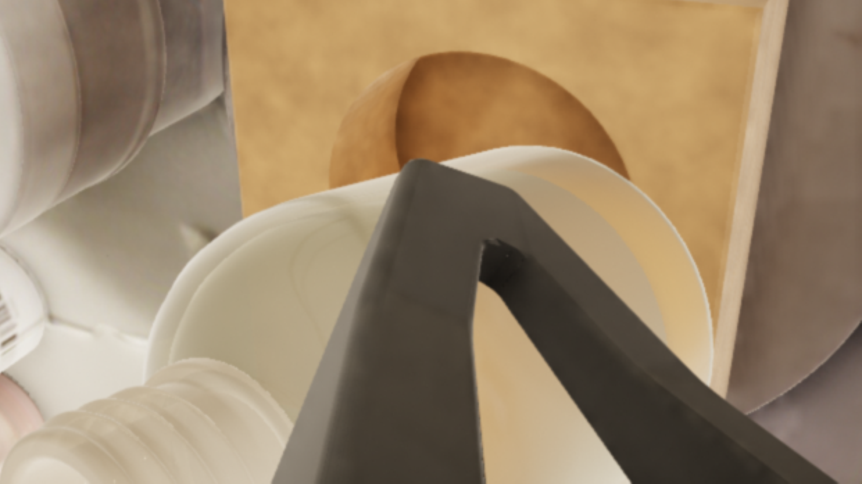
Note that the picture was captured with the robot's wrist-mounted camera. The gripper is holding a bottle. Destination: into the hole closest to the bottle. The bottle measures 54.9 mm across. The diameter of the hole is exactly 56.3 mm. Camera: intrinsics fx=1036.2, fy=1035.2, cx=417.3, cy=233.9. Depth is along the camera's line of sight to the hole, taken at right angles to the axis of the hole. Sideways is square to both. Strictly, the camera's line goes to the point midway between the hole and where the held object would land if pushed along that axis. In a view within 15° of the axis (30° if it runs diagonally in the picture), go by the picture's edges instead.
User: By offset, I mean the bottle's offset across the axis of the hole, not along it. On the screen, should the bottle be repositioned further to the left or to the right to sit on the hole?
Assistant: It should be repositioned further to the left.
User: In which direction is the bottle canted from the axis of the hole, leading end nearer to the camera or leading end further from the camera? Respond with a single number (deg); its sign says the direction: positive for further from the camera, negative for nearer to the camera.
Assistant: 1.3
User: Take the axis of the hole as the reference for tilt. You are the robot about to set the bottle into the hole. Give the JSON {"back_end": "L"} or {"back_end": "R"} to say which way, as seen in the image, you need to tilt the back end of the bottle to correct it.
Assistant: {"back_end": "R"}
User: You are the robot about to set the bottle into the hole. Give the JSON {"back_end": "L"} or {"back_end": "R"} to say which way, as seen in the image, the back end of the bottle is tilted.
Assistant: {"back_end": "L"}
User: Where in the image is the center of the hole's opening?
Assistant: (474, 212)
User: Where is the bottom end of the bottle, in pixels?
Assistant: (551, 317)
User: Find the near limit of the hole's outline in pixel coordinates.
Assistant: (562, 86)
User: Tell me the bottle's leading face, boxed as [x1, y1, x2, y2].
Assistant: [416, 148, 716, 480]
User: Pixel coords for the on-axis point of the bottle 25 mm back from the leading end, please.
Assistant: (458, 365)
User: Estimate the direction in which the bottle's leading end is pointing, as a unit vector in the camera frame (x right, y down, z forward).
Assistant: [0.61, -0.20, 0.77]
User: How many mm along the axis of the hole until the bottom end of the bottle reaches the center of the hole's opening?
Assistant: 16 mm
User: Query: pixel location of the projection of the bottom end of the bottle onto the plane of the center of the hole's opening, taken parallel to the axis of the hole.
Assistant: (580, 271)
